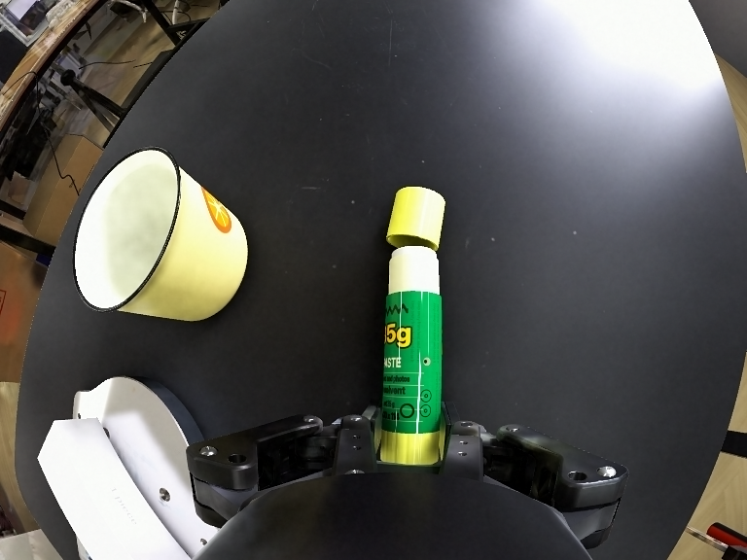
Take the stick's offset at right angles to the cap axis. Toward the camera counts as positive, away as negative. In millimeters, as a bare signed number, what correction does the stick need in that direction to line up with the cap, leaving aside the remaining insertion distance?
-3.6
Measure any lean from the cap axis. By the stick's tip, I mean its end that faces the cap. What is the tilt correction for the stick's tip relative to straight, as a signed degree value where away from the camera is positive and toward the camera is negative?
-6°
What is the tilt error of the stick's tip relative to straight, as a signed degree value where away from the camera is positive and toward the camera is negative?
+6°
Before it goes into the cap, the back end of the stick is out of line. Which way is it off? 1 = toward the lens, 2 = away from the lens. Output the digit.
1
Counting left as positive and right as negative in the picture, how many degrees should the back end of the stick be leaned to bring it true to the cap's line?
10°
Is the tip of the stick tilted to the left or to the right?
The tip is tilted to the left.
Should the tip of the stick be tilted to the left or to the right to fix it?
The tip should be tilted to the right.
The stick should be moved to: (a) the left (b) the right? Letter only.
a
